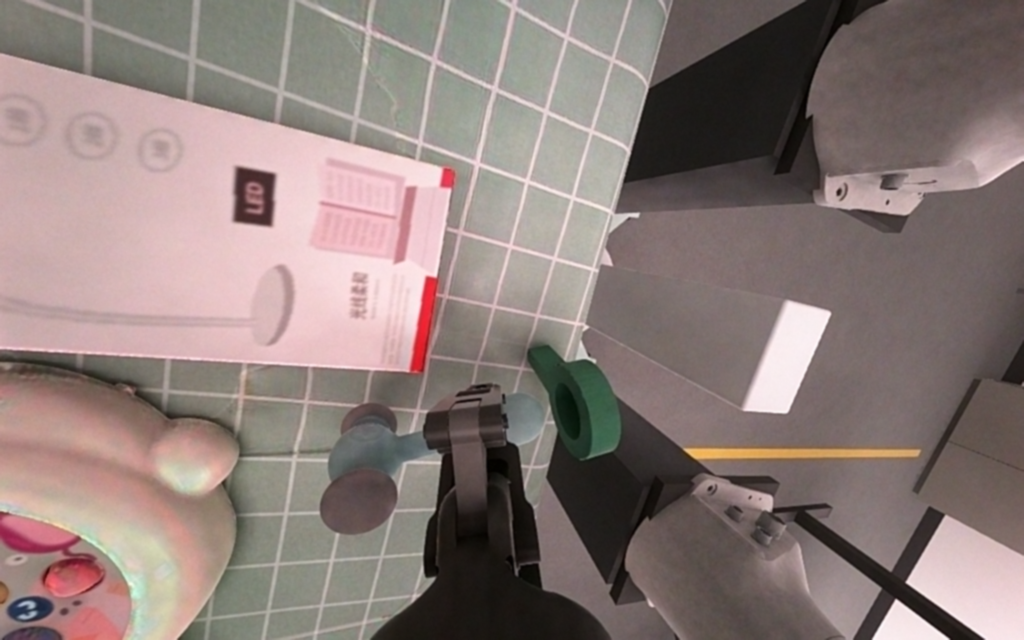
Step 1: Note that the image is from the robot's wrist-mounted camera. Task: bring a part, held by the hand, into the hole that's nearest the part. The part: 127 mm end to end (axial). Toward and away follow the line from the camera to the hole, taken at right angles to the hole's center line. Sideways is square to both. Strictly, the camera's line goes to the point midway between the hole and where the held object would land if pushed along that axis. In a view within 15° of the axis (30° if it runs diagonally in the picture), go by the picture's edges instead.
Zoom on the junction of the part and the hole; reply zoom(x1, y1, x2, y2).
zoom(320, 290, 600, 570)
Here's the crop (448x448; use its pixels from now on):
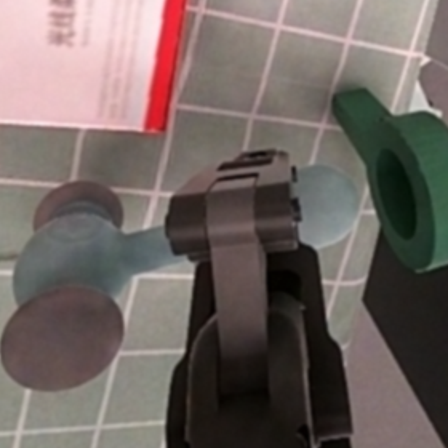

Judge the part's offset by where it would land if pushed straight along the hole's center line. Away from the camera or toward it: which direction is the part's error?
Away from the camera.
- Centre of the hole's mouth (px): [394, 193]
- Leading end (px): [357, 194]
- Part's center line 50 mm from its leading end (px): [237, 225]
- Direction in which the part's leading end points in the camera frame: [0.95, -0.16, 0.28]
